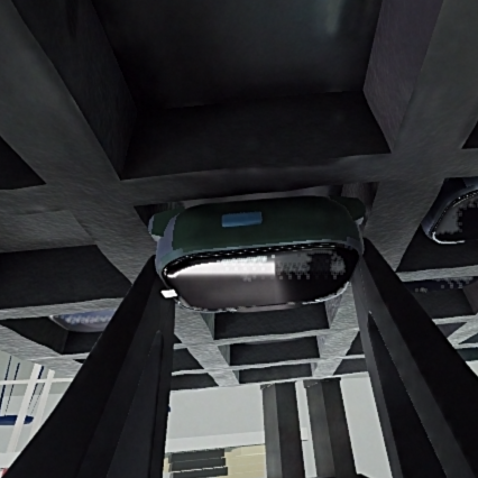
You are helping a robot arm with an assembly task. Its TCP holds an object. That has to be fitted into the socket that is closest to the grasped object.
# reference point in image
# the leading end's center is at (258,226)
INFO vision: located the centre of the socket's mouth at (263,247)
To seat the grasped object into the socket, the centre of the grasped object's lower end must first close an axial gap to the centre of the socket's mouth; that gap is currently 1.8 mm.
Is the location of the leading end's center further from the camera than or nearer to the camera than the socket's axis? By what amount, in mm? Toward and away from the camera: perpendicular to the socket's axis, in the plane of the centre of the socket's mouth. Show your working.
Leading end at (258,226), socket at (263,247)
Gap along the axis ≈ 1.8 mm
Pushed straight in, it lands at (257,220)
Its miss has a component of 27.1 px nearer to the camera
Scale that way ≈ 1.69 px/mm
Offset = 27.1 / 1.69 = 16.0 mm
Final answer: nearer, 16.0 mm

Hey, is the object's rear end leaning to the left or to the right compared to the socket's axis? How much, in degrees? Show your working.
Leading end at (258,226)
10 mm back along its center line: (261,266)
If it were straight, that would be at (261,265)
The difference has a component of 0.3 px to the right
At about 4.23 px/mm, that's 0.3 / 4.23 = 0.1 mm
Its rear end leans asin(0.1 / 10) = 1° that way, so its leading end points to the left
Final answer: right, 1°

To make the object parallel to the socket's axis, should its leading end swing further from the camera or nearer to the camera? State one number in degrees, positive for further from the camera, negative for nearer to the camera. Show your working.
Leading end at (258,226)
10 mm back along its center line: (261,266)
If it were straight, that would be at (261,265)
The difference has a component of 0.2 px further from the camera
At about 1.71 px/mm, that's 0.2 / 1.71 = 0.1 mm
Its rear end leans asin(0.1 / 10) = 1° that way, so its leading end points nearer to the camera
Final answer: 1

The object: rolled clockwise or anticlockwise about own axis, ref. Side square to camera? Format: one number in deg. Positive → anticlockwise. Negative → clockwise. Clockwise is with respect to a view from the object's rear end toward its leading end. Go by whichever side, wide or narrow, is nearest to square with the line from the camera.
-1

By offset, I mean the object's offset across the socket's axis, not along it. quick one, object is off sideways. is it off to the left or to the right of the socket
to the left

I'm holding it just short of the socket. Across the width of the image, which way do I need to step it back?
To the right.

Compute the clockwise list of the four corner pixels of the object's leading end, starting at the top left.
(169,200), (341,186), (325,247), (192,258)

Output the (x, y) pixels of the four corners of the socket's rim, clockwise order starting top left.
(130,203), (381,179), (349,276), (185,292)

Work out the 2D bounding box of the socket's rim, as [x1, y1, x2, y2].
[130, 179, 381, 292]

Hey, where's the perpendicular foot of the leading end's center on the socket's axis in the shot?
(263,253)
